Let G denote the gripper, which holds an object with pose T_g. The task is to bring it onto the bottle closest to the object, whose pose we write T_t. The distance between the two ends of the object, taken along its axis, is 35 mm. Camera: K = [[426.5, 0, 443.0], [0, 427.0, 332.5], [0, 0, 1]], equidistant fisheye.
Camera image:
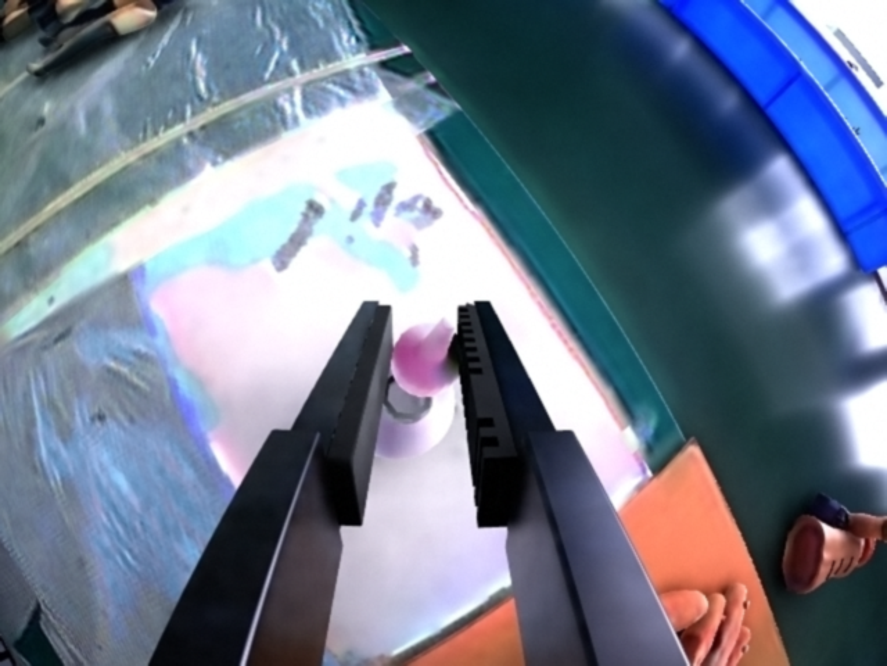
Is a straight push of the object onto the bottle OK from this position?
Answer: Not yet. Move the object 4.0 mm left and 7.4 mm down in the image. Then guide it straight on.
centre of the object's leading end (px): [423, 364]
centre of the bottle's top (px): [406, 394]
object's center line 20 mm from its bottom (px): [435, 343]
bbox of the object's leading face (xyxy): [390, 331, 457, 398]
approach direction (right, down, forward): [-0.16, 0.27, 0.95]
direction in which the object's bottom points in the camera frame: [-0.16, 0.28, 0.95]
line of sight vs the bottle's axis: 8 deg
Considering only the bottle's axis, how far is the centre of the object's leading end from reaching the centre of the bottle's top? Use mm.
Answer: Can't tell exactly when looking along the axis: about 0 to 5 mm. A side view would settle it.
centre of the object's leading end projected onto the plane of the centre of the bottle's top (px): [423, 365]
